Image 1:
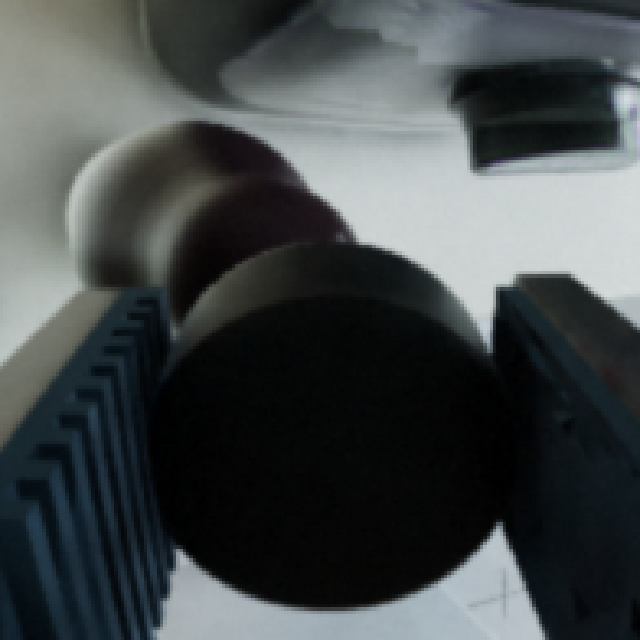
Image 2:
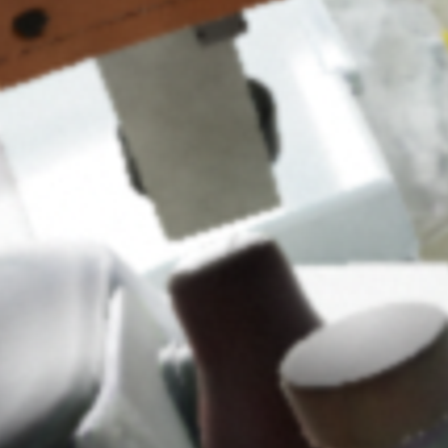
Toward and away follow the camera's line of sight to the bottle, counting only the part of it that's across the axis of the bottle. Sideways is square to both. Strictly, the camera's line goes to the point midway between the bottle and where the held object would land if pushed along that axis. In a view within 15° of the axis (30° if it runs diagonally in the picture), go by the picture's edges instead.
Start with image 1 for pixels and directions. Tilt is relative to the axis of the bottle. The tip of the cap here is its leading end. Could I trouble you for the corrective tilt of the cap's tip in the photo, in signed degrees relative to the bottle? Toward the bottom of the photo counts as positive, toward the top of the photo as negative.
+12°
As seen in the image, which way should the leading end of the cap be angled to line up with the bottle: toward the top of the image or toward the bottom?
bottom
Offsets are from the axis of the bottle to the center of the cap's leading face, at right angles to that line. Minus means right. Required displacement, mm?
-2 mm
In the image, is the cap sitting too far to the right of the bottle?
No
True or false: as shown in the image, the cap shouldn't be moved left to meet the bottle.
True
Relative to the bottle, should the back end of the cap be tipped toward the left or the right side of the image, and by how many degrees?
Toward the right side, 18 degrees
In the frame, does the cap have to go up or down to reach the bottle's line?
It has to go up in the frame.
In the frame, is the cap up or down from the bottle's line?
It's down from the line in the frame.
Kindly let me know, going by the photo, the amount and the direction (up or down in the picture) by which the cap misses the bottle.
Down, 6 mm
